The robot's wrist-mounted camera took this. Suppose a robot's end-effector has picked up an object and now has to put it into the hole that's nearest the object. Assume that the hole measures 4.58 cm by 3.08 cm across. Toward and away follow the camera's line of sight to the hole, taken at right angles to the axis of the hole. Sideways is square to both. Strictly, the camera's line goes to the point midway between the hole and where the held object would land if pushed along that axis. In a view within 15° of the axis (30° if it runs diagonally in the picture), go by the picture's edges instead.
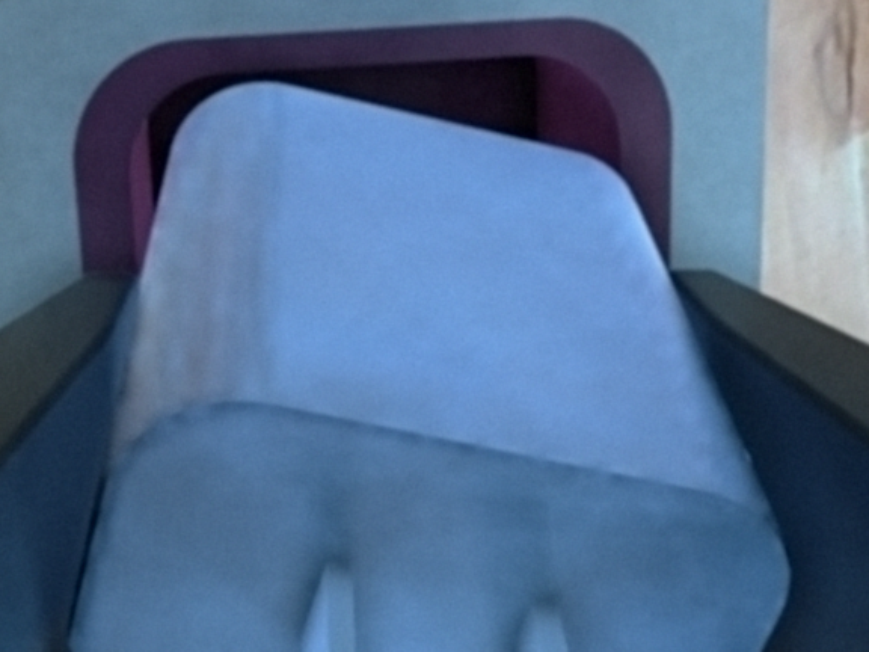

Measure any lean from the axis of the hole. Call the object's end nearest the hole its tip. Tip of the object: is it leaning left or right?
Right.
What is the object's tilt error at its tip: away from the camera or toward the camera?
The tip is off by 9° toward the camera.
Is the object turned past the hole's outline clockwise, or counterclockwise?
clockwise
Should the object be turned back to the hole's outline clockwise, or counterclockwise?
counterclockwise
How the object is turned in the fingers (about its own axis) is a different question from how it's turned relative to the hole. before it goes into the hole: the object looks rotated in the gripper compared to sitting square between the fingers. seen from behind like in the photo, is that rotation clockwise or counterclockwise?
clockwise
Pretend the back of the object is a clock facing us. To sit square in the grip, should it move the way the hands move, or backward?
It should move backward, 14°.
